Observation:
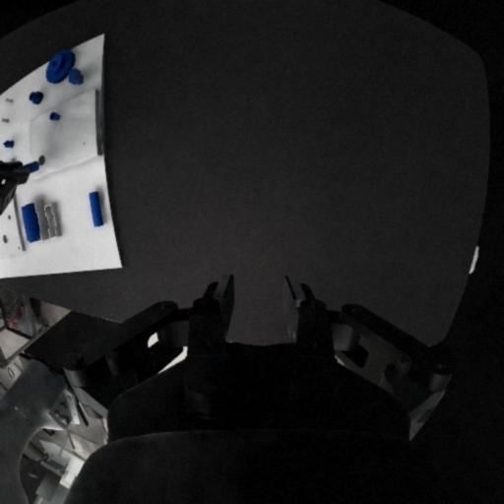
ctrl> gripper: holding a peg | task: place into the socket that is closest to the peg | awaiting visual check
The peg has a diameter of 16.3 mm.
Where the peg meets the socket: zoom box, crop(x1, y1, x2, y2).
crop(0, 110, 100, 210)
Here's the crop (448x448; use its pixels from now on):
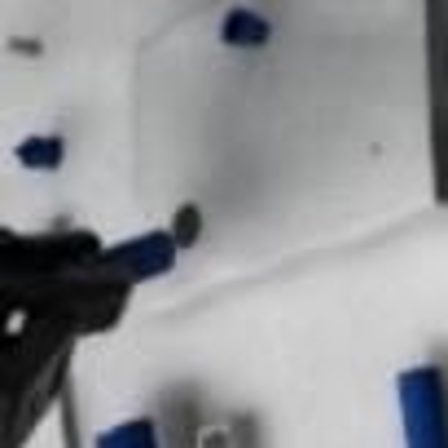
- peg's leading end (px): (163, 250)
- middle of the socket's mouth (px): (185, 226)
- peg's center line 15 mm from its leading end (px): (133, 262)
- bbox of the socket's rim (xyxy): [171, 203, 200, 249]
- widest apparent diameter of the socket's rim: 47 px
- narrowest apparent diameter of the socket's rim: 27 px
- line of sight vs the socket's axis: 48.1°
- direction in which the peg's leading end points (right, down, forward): [0.09, -0.50, 0.86]
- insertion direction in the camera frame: [0.01, -0.26, 0.96]
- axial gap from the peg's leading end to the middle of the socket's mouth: 9 mm
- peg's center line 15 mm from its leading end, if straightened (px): (134, 250)
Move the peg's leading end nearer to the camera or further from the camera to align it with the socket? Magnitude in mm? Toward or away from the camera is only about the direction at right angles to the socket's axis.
Unclear from this view: somewhere between 10 mm nearer and 1 mm further. I'd look again from closer, or from another side.
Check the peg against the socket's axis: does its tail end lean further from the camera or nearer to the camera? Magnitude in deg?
Can't tell exactly from this view: probably between 10.0° nearer and 24.0° further. A closer look or another angle would help.
